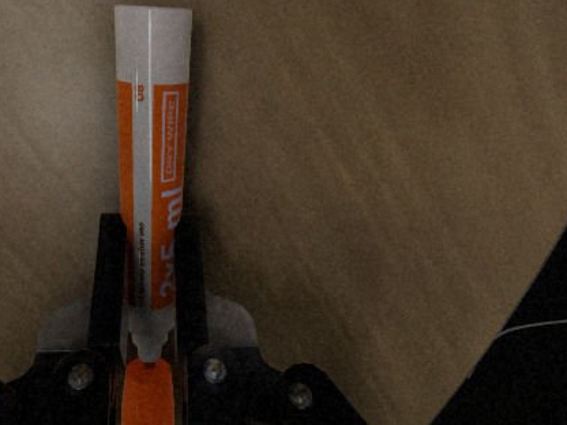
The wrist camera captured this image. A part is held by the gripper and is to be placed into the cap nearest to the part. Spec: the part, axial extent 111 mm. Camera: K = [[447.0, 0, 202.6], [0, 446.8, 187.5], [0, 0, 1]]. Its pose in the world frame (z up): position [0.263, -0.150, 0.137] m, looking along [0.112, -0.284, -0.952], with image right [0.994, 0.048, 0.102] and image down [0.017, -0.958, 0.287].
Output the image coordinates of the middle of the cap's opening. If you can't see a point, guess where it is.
[148, 369]
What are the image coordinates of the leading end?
[149, 366]
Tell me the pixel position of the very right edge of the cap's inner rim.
[167, 369]
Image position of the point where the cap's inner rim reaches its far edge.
[148, 357]
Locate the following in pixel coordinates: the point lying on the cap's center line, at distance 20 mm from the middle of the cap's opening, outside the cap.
[149, 317]
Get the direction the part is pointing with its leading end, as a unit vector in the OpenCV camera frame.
[-0.05, 0.93, 0.37]
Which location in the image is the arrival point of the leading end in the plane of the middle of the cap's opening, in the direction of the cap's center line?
[149, 373]
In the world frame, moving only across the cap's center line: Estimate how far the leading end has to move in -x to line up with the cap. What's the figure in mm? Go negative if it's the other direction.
0
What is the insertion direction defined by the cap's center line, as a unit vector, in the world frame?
[0.00, -1.00, 0.00]
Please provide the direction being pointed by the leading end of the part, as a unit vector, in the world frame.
[0.00, -1.00, -0.09]
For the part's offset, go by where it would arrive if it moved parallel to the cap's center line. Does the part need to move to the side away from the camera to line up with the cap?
Yes
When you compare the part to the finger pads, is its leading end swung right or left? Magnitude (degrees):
left, 1°
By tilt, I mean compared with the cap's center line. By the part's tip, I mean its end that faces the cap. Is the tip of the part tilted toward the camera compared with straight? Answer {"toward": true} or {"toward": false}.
{"toward": false}
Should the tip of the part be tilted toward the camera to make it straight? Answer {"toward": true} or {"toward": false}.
{"toward": true}
